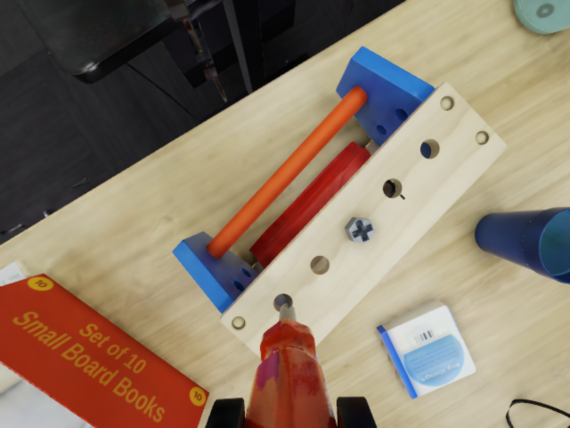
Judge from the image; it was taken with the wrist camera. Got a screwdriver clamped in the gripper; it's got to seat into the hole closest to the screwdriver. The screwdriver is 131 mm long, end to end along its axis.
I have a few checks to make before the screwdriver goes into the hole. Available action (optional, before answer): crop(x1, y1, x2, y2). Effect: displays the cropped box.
crop(240, 240, 340, 340)
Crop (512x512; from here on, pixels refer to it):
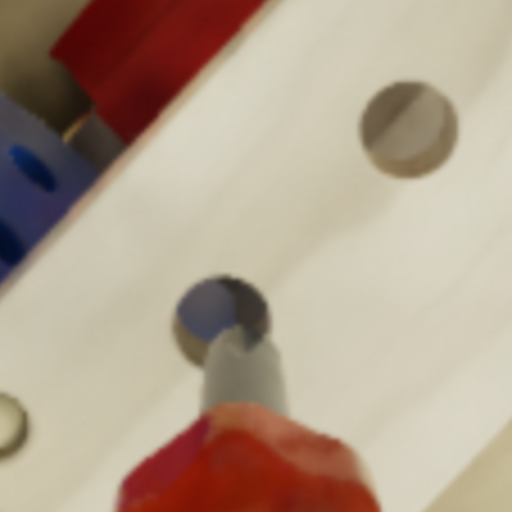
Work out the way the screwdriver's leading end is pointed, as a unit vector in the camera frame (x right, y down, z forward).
[0.00, 0.06, 1.00]
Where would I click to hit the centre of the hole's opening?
(222, 324)
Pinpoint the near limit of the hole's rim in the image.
(219, 276)
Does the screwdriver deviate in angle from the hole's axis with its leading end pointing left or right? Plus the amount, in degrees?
Right, 1.2°
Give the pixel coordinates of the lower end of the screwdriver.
(242, 339)
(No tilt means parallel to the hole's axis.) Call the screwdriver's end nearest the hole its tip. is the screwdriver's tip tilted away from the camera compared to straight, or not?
yes
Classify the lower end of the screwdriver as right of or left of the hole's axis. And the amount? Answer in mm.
Right, 3 mm
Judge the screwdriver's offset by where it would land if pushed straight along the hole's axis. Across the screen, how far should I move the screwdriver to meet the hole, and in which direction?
3 mm to the left
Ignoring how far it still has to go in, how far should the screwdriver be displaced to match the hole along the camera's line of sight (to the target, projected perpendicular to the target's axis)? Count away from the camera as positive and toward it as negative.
+6 mm
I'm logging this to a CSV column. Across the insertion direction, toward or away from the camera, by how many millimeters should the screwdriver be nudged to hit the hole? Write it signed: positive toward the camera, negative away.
-6
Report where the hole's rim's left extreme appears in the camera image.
(173, 328)
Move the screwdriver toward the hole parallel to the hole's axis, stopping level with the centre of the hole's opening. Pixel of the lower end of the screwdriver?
(237, 284)
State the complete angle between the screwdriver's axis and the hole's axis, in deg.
7.3°
